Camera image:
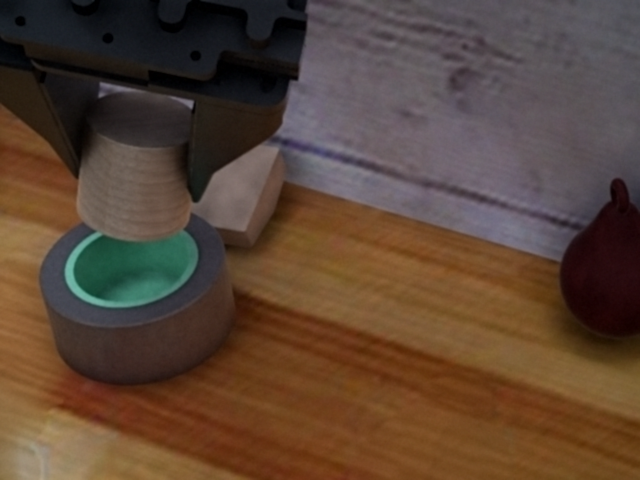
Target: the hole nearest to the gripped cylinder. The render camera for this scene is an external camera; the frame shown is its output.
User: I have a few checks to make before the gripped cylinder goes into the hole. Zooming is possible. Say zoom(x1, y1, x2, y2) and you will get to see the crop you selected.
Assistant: zoom(50, 50, 320, 320)
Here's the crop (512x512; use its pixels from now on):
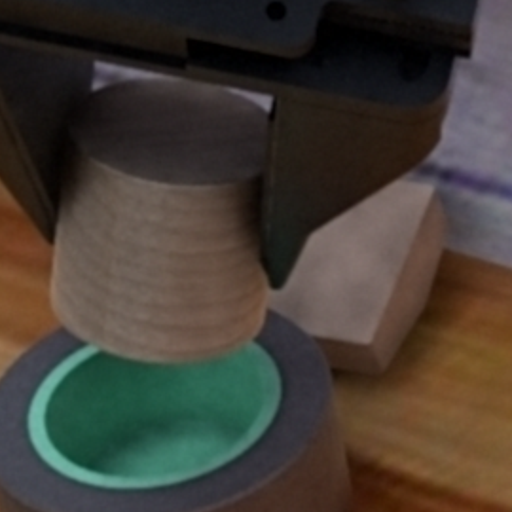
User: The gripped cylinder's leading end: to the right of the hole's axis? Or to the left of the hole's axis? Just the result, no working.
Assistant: Right
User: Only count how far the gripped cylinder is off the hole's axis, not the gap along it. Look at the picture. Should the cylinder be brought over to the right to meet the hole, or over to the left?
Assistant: left
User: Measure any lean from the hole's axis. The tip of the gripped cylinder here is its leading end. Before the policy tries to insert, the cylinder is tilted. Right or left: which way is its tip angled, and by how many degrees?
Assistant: Left, 16 degrees
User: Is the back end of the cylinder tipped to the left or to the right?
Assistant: right
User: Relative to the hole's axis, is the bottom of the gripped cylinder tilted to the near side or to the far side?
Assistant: Near side
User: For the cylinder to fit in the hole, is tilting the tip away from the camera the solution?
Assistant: Yes
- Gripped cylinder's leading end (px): x=157, y=306
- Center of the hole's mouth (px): x=154, y=403
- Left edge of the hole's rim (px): x=44, y=427
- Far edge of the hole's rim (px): x=140, y=336
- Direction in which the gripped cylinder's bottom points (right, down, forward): [-0.15, 0.84, 0.53]
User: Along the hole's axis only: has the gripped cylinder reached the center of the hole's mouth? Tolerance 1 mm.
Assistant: No
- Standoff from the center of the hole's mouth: 17.8 mm
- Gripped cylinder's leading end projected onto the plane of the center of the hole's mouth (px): x=178, y=401
